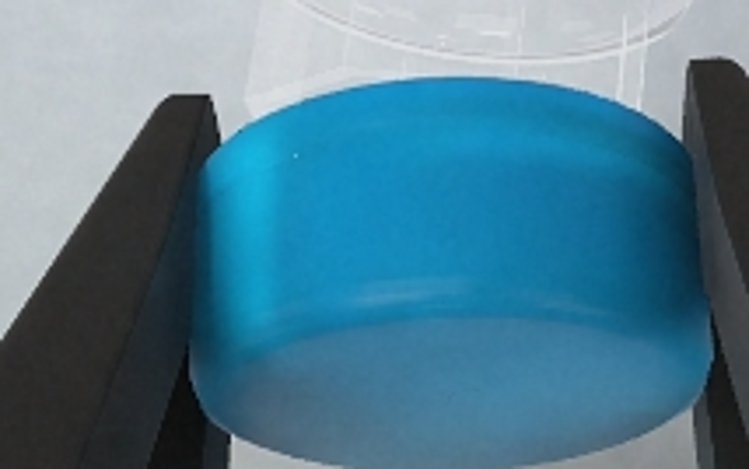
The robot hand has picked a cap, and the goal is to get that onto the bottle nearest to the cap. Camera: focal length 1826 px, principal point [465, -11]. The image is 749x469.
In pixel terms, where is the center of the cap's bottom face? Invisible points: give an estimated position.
[446, 192]
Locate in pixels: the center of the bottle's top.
[443, 145]
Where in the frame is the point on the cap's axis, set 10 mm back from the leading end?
[451, 337]
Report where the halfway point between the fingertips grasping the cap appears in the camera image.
[449, 134]
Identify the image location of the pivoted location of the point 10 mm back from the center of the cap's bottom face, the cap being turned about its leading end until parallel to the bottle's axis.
[426, 342]
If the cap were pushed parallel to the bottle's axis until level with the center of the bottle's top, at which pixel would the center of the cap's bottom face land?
[452, 145]
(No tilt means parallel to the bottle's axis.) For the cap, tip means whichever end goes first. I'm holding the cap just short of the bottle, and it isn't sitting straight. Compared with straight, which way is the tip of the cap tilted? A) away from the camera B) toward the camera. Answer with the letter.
A
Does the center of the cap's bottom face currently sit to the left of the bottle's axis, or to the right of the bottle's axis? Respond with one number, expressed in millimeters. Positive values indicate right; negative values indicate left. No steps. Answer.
0.6
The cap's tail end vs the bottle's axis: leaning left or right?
Right
